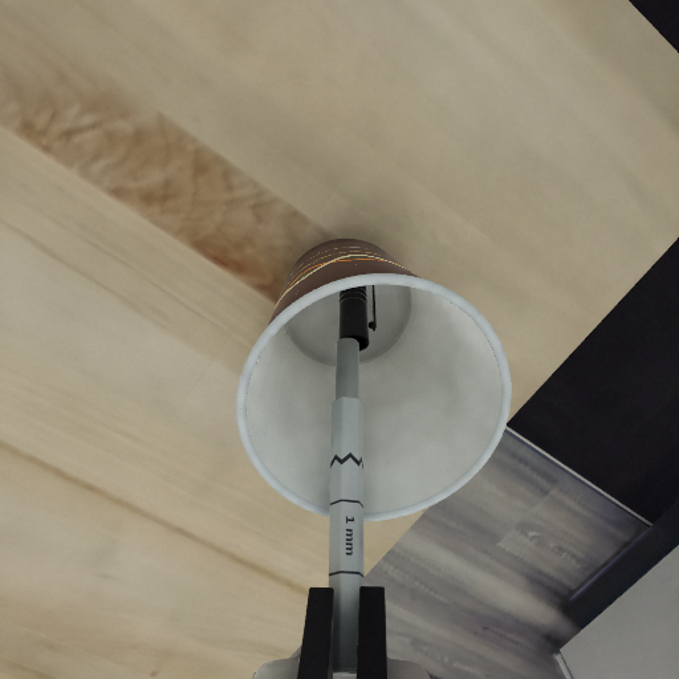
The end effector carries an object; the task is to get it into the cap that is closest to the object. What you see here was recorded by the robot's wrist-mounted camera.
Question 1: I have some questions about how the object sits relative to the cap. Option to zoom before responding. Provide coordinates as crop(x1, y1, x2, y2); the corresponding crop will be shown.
crop(290, 290, 430, 430)
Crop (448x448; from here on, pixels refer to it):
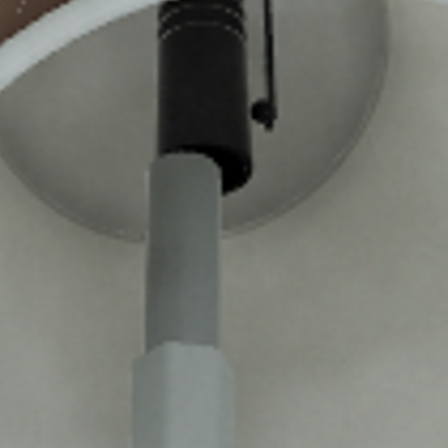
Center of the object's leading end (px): (183, 173)
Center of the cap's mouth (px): (203, 171)
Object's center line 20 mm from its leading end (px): (182, 314)
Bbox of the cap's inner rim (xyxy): [162, 147, 245, 194]
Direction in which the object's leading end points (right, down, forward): [0.01, -0.82, 0.58]
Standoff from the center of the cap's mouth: 2.4 mm
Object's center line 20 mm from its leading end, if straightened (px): (184, 314)
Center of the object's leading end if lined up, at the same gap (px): (204, 186)
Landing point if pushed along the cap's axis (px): (183, 157)
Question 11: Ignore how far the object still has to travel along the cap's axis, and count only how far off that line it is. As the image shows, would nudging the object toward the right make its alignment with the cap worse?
No
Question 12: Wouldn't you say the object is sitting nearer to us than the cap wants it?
Yes
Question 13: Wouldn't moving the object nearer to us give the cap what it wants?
No
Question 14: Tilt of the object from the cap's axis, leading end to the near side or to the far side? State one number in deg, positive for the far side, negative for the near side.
0
